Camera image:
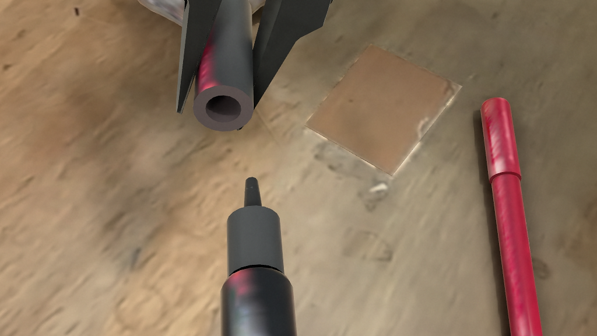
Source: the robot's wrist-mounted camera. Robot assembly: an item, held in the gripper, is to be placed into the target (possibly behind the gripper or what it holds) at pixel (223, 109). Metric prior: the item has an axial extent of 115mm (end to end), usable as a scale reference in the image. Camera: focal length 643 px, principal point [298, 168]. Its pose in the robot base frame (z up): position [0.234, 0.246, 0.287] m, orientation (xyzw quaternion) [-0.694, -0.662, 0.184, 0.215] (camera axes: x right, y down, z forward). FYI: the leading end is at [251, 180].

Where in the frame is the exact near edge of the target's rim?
[223, 95]
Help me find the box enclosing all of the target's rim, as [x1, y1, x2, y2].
[205, 95, 241, 122]
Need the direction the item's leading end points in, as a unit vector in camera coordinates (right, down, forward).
[-0.08, -0.73, 0.68]
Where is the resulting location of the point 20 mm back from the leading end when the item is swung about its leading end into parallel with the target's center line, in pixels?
[252, 249]
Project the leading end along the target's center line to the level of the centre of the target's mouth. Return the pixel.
[250, 114]
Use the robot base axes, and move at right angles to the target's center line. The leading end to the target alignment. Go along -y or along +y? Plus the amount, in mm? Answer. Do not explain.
6.9 mm -y
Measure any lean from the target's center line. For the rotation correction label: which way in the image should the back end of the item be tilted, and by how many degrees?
Left, 2°
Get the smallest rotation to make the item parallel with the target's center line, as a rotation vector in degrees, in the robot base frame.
[0, -2, -1]
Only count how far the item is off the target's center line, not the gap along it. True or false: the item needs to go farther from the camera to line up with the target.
False
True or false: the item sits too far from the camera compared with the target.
True
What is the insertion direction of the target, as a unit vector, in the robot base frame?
[-0.98, 0.00, -0.20]
